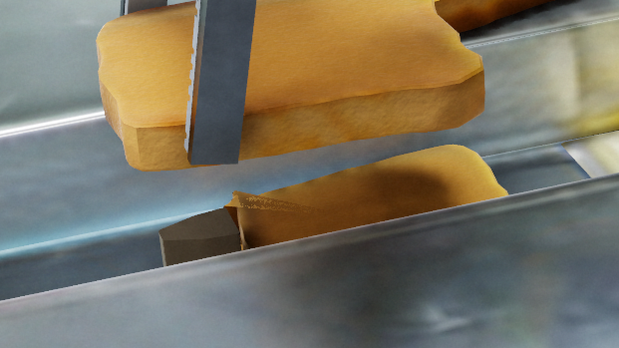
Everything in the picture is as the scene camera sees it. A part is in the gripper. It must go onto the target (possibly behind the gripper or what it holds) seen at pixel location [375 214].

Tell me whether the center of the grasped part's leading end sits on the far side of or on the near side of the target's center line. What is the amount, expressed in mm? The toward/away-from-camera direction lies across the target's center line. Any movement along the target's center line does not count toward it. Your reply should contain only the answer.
Near side, 2.1 mm

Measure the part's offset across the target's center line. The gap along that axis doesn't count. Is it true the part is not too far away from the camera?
Yes
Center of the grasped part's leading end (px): (281, 89)
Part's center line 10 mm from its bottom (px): (278, 54)
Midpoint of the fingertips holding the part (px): (174, 90)
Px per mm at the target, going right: 3.6
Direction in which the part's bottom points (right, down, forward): [0.06, 0.88, 0.47]
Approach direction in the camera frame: [0.07, 0.87, 0.48]
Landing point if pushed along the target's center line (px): (294, 225)
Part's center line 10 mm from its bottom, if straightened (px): (277, 54)
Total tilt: 1.0 degrees
